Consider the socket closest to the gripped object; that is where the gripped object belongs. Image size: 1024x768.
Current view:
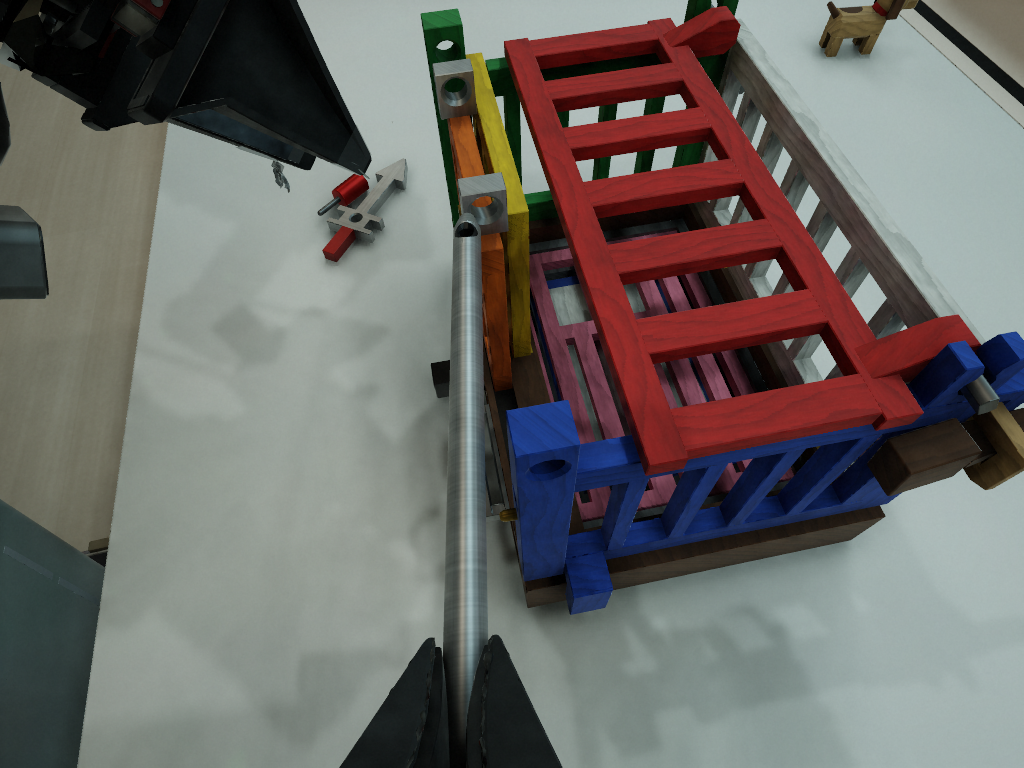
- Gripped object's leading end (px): [467, 218]
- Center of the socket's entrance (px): [485, 210]
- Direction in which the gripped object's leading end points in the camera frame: [-0.04, -0.80, 0.60]
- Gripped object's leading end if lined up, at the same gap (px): [489, 226]
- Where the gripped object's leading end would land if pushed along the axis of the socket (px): [463, 201]
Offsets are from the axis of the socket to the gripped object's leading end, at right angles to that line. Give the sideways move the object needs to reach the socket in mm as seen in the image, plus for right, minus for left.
+5.9 mm
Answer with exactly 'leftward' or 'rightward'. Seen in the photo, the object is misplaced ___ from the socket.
leftward
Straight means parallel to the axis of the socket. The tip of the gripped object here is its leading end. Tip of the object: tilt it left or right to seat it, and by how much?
Left by 8°
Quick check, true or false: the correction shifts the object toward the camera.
False
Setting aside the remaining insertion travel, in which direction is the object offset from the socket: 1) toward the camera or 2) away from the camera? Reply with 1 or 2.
1
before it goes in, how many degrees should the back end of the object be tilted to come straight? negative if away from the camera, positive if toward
-5°
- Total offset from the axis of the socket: 7.8 mm
